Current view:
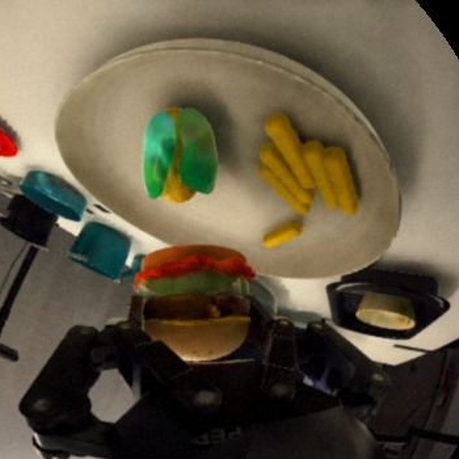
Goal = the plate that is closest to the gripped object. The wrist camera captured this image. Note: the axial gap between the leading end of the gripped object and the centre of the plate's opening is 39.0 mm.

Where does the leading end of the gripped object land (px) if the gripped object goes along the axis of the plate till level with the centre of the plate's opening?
[210, 211]
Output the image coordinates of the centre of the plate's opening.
[213, 213]
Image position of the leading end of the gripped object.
[192, 261]
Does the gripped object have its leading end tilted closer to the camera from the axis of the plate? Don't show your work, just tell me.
no
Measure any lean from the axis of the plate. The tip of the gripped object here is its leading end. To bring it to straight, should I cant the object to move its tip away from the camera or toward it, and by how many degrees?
Tip toward the camera, 2.9°
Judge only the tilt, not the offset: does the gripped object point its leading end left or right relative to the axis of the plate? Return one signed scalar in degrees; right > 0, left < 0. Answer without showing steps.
-22.1
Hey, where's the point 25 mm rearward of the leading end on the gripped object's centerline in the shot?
[193, 298]
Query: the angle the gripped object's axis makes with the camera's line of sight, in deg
73.9
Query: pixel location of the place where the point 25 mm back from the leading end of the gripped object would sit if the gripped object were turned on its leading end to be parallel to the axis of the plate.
[179, 296]
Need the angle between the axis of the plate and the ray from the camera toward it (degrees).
64.2
